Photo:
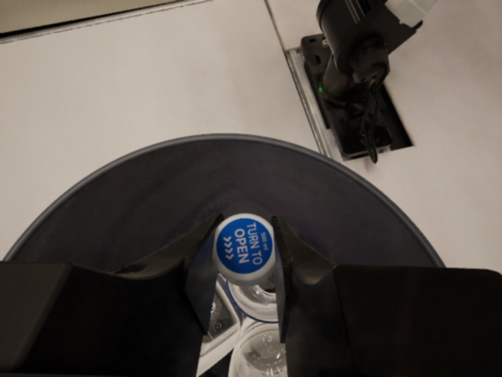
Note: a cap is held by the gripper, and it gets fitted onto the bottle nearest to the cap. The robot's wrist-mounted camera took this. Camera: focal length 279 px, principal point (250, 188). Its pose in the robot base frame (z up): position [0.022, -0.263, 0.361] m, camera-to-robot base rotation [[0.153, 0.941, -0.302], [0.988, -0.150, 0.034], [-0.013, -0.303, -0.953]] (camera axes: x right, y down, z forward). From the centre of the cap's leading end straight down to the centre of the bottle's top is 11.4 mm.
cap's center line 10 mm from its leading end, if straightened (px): (245, 251)

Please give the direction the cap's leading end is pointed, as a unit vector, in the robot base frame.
[0.14, 0.00, -0.99]
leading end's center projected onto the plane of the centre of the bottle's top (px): (246, 255)
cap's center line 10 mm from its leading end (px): (245, 248)

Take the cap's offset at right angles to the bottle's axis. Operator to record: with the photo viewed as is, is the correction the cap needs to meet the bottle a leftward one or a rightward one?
Rightward

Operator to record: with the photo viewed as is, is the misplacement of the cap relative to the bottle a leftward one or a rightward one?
Leftward
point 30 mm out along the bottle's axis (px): (280, 272)

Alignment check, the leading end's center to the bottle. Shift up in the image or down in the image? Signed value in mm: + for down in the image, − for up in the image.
9.1

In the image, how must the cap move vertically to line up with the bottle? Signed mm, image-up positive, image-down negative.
-9.1 mm

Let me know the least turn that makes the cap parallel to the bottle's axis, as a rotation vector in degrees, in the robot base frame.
[0, 8, 0]
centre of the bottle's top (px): (275, 273)
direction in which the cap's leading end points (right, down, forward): [0.04, 0.43, 0.90]

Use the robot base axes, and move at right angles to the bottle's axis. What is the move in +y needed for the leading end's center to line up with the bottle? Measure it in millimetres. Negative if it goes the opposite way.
13.2

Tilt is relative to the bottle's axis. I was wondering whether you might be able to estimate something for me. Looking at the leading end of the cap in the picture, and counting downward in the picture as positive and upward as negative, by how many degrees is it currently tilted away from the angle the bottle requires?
+8°

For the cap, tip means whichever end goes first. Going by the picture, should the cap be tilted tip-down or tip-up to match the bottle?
tip-up

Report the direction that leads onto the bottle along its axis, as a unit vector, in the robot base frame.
[0.00, 0.00, -1.00]
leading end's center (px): (246, 253)
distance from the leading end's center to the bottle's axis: 17.3 mm
